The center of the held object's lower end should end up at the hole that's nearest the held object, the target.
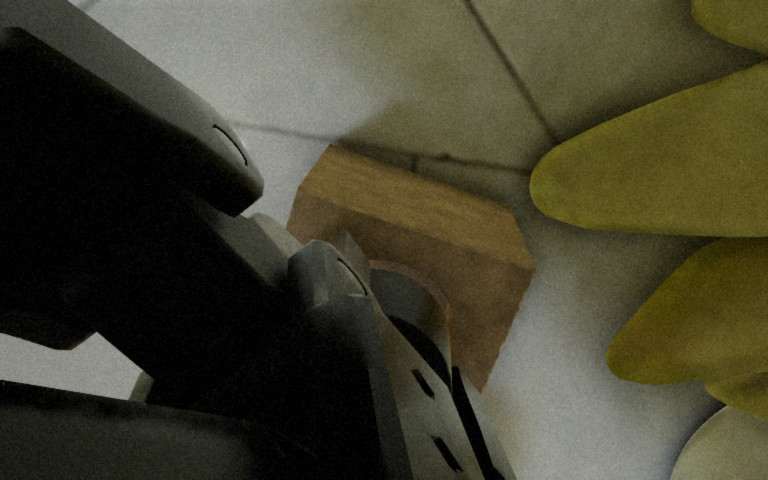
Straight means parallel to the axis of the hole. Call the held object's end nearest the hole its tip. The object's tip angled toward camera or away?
away
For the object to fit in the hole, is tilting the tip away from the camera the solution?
No
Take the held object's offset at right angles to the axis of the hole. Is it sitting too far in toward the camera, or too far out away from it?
Too far in toward the camera
